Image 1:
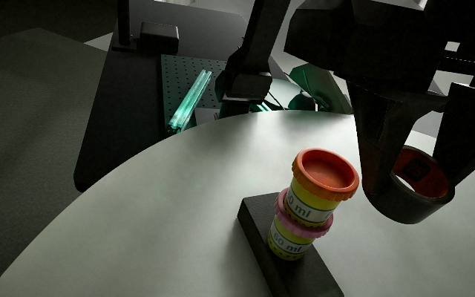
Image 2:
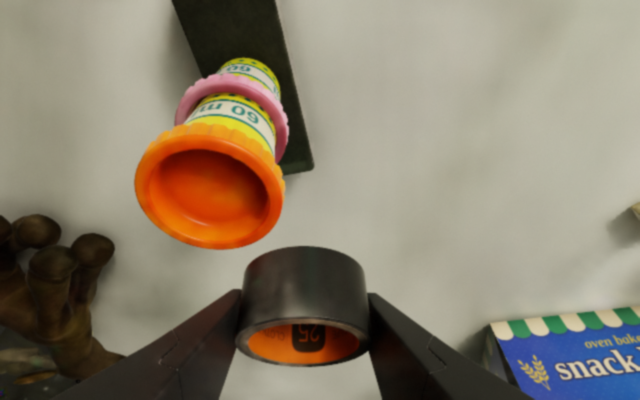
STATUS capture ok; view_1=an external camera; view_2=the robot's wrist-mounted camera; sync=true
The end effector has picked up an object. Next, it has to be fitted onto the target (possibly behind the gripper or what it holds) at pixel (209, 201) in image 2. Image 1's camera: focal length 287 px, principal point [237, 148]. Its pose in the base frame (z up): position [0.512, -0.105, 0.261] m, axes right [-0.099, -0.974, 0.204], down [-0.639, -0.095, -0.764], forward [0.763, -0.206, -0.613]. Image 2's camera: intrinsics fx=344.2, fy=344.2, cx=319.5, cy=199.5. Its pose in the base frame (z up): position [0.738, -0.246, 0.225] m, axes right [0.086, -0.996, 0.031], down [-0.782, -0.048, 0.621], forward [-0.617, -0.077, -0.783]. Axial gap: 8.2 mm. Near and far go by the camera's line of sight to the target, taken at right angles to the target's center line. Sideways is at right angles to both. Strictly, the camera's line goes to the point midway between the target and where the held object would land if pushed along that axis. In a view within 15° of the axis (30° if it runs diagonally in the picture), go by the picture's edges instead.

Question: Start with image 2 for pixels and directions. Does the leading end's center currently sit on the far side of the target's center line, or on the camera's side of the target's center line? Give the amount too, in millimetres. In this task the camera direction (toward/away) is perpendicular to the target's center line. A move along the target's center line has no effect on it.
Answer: far side, 26 mm
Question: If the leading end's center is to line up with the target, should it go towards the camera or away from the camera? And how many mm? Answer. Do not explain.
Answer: towards, 26 mm
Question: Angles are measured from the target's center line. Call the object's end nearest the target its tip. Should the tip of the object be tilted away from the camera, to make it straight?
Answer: Yes
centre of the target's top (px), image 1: [327, 167]
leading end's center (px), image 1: [393, 193]
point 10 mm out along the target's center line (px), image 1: [333, 158]
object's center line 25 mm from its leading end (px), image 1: [417, 171]
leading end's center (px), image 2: [304, 279]
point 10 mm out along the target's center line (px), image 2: [203, 220]
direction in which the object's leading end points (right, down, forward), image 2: [0.00, -0.74, 0.68]
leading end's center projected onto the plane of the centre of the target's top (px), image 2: [304, 263]
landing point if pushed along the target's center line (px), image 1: [387, 201]
